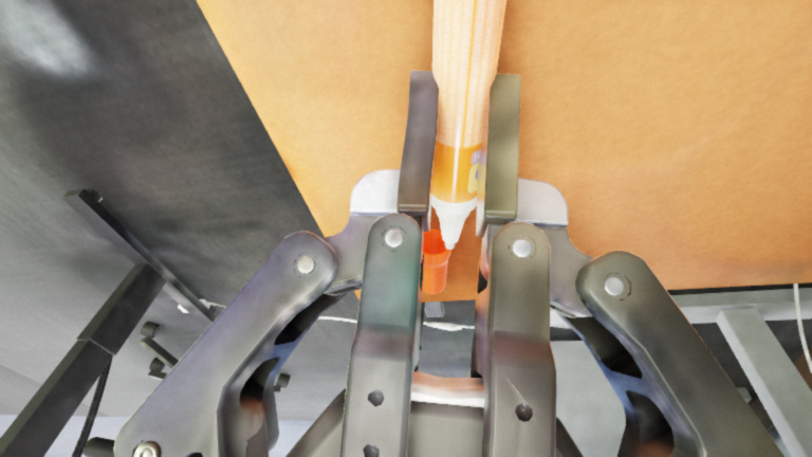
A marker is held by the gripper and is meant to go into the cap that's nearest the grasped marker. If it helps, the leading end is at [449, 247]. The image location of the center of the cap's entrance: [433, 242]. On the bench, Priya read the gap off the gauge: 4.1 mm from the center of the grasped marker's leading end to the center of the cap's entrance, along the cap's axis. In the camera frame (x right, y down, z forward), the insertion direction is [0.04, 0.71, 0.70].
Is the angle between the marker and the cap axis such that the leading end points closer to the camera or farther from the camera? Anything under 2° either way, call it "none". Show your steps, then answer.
Leading end at [449, 247]
50 mm back along its center line: [459, 127]
If it were straight, that would be at [457, 126]
The difference has a component of 1.0 px closer to the camera
At about 1.82 px/mm, that's 1.0 / 1.82 = 0.5 mm
Its tail end leans asin(0.5 / 50) = 1° that way, so its leading end points farther from the camera
So: none
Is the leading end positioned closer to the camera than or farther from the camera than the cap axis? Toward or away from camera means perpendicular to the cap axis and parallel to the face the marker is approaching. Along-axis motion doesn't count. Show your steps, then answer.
Leading end at [449, 247], cap at [433, 242]
Gap along the axis ≈ 4.1 mm
Pushed straight in, it lands at [449, 254]
Its miss has a component of 11.6 px closer to the camera
Scale that way ≈ 1.9 px/mm
Offset = 11.6 / 1.9 = 6.1 mm
So: closer
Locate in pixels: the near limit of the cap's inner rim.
[432, 254]
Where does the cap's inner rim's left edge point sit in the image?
[417, 241]
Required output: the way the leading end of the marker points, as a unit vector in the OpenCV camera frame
[0.03, 0.70, 0.71]
